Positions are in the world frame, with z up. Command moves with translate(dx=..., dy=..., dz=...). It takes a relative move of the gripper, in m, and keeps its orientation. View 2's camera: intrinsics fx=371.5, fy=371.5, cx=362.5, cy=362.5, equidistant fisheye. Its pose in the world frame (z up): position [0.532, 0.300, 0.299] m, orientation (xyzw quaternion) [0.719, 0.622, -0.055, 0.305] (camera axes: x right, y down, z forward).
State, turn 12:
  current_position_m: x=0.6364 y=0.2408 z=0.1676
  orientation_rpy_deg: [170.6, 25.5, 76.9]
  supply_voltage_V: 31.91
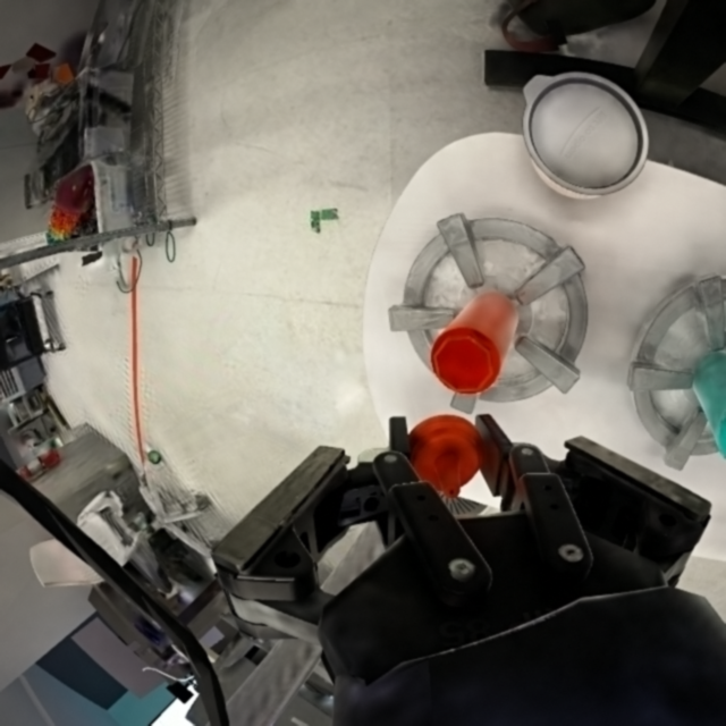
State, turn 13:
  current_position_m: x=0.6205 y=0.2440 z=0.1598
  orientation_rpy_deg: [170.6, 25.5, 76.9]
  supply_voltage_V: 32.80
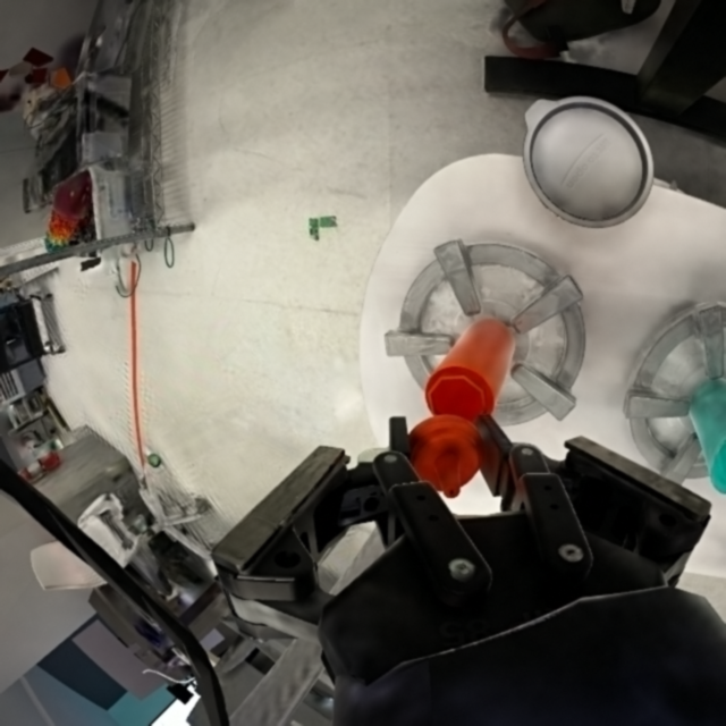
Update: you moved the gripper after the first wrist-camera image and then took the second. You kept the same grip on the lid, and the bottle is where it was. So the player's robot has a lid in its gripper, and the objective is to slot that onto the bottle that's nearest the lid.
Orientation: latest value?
[170.6, 25.5, 76.9]

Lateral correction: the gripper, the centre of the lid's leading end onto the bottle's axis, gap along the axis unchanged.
translate(dx=-0.0118, dy=0.0017, dz=0.0000)
